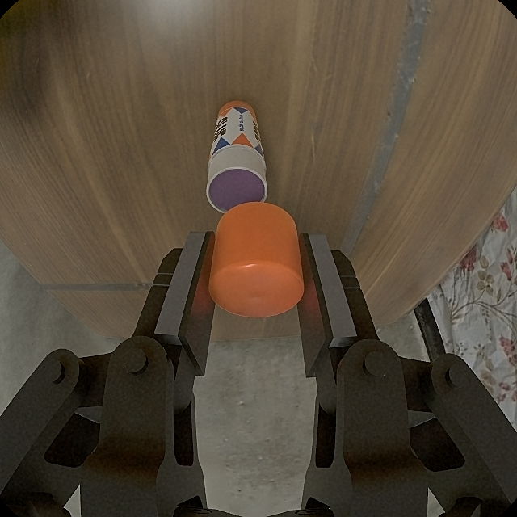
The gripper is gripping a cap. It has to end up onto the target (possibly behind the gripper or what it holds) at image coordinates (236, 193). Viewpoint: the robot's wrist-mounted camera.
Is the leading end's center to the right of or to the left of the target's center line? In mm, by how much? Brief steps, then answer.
Leading end at [256, 234], target at [236, 193]
Gap along the axis ≈ 23.0 mm
Pushed straight on, it lands at [252, 194]
Its miss has a component of 15.8 px right
Scale that way ≈ 2.47 px/mm
Offset = 15.8 / 2.47 = 6.4 mm
Final answer: Right, 6.4 mm

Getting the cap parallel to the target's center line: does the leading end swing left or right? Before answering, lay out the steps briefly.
Leading end at [256, 234]
20 mm back along its center line: [256, 281]
If it were straight, that would be at [261, 284]
The difference has a component of 5.1 px left
At about 3.49 px/mm, that's 5.1 / 3.49 = 1.5 mm
Its tail end leans asin(1.5 / 20) = 4° that way, so its leading end points right
Final answer: Left

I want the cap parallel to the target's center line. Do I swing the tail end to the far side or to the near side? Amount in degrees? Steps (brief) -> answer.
Leading end at [256, 234]
20 mm back along its center line: [256, 281]
If it were straight, that would be at [261, 284]
The difference has a component of 3.0 px to the near side
At about 1.86 px/mm, that's 3.0 / 1.86 = 1.6 mm
Its tail end leans asin(1.6 / 20) = 5° that way, so its leading end points to the far side
Final answer: Far side, 5°

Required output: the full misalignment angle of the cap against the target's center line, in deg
6°
